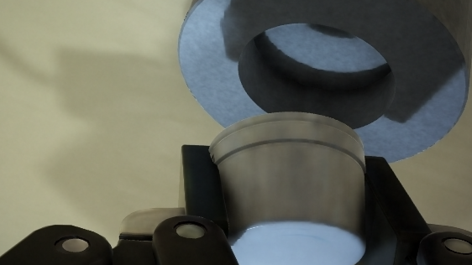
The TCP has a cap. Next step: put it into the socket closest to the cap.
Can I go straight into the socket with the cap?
Not yet. Tilt the cap's tail end 15.3° to the left and 4.6° nearer to the camera, pivoting on its leading end. Shift the cap 2.3 mm to the right. Then slide it straight in.

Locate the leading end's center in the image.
(284,153)

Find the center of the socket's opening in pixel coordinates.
(314,81)

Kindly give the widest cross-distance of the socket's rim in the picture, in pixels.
159 px

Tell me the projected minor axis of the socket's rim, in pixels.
105 px

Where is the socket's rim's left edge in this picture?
(238,62)

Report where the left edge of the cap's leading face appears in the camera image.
(208,150)

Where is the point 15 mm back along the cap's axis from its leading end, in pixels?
(288,216)

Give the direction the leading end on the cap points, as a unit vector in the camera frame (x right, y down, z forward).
[0.04, -0.83, 0.56]

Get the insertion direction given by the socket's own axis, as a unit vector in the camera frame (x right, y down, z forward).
[0.30, -0.74, 0.60]

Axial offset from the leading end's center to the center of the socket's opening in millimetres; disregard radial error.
21.4 mm

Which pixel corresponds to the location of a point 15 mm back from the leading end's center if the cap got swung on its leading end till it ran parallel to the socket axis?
(269,210)

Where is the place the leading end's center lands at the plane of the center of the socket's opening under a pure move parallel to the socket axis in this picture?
(304,80)

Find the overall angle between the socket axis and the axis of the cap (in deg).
16.0°
